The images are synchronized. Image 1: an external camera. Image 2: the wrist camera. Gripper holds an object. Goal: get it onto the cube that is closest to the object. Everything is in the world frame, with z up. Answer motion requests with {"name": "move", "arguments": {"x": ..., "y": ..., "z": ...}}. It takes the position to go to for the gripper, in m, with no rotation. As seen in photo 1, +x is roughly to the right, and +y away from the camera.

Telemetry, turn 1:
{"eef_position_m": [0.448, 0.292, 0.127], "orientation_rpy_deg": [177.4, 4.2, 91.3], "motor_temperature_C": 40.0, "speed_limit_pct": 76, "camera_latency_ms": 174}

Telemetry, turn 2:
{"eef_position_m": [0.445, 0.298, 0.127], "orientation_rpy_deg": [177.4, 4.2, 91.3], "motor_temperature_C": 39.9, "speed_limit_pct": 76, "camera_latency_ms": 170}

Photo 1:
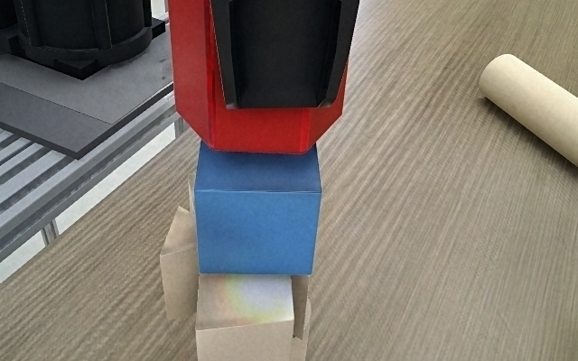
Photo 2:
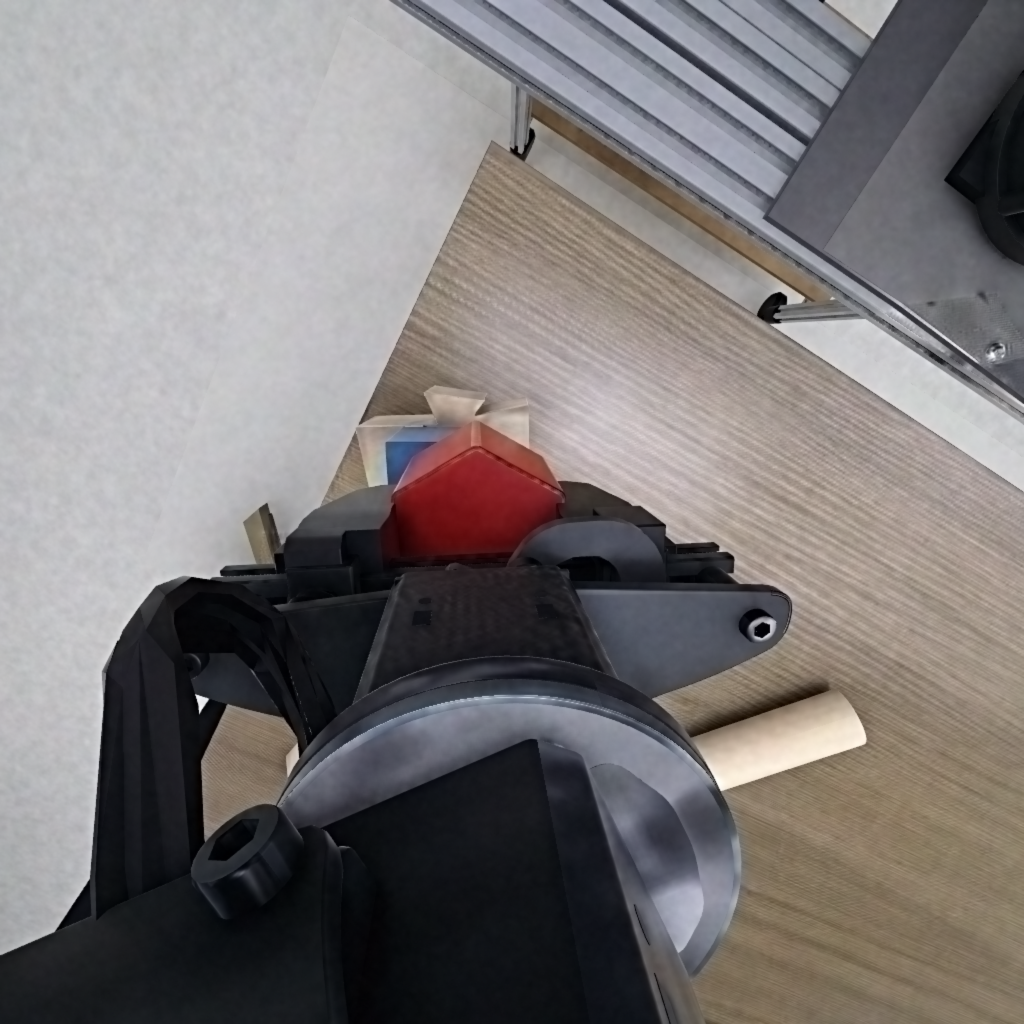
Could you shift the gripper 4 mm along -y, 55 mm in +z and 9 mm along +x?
{"name": "move", "arguments": {"x": 0.454, "y": 0.294, "z": 0.182}}

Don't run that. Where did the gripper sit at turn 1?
[0.448, 0.292, 0.127]
